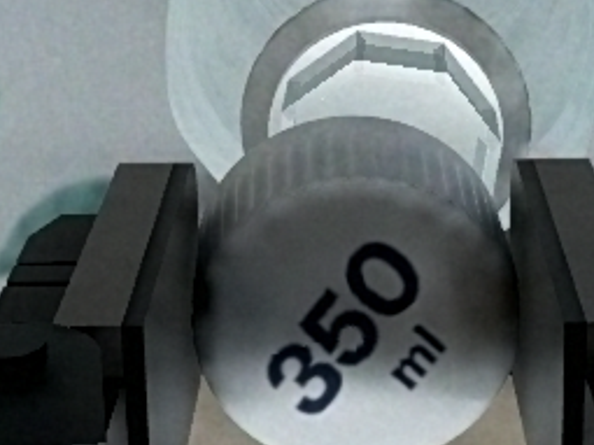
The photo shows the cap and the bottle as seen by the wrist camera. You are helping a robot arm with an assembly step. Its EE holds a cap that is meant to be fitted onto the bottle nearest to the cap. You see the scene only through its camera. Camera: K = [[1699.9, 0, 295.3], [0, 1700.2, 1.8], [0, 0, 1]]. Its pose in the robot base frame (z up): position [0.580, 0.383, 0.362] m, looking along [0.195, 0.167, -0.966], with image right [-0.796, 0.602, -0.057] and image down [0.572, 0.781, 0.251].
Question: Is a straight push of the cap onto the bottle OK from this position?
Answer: No. Tilt the cap's tail end 4.6° left and 4.3° towards the camera, pivoting on its leading end. Move the cap 3.1 mm right and 4.0 mm towards the camera. Then guide it straight on.
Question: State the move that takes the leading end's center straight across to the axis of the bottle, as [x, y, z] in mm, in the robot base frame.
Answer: [-4.9, -1.2, 0.0]
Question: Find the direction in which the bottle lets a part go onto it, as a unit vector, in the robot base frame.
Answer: [0.00, 0.00, -1.00]
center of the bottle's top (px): (384, 171)
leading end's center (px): (349, 256)
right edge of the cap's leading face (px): (503, 258)
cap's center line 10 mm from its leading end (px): (355, 307)
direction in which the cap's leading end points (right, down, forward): [-0.02, -0.32, 0.95]
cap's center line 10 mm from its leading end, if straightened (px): (347, 299)
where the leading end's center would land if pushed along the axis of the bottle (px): (353, 206)
